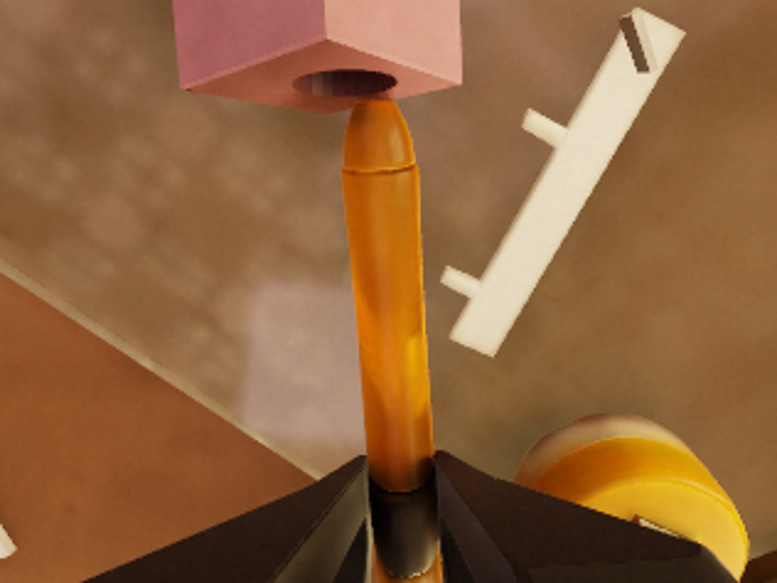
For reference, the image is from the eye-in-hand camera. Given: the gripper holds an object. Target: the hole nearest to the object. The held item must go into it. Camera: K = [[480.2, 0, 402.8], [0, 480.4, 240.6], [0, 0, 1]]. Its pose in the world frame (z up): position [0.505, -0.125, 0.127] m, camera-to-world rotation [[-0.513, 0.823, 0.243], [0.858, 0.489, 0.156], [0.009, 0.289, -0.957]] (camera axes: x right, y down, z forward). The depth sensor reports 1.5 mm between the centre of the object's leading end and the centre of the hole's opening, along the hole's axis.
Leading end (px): (374, 100)
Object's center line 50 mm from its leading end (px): (393, 357)
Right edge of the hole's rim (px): (397, 82)
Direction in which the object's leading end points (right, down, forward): [-0.06, -0.95, -0.32]
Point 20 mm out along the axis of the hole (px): (352, 211)
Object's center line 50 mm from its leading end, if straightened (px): (390, 389)
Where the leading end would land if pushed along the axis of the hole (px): (373, 91)
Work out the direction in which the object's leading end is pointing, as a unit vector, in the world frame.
[-0.83, -0.56, 0.03]
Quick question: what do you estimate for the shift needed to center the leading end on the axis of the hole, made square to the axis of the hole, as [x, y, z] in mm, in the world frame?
[1.4, -4.1, 5.2]
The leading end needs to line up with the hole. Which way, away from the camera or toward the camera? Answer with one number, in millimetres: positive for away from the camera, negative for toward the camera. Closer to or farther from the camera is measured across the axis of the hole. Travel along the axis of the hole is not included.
-5.0
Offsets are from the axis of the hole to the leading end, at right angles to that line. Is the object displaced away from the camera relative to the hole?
Yes
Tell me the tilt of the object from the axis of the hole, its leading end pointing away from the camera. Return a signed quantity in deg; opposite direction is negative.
-14
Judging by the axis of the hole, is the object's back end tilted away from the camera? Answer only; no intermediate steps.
Yes
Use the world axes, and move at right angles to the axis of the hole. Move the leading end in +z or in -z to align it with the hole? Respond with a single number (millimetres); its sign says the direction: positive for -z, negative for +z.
-5.2
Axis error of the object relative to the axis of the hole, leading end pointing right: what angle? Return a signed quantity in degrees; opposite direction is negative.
-1
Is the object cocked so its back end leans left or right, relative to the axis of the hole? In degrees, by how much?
Right, 1°
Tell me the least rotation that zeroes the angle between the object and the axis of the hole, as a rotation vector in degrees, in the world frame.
[8, -12, 0]
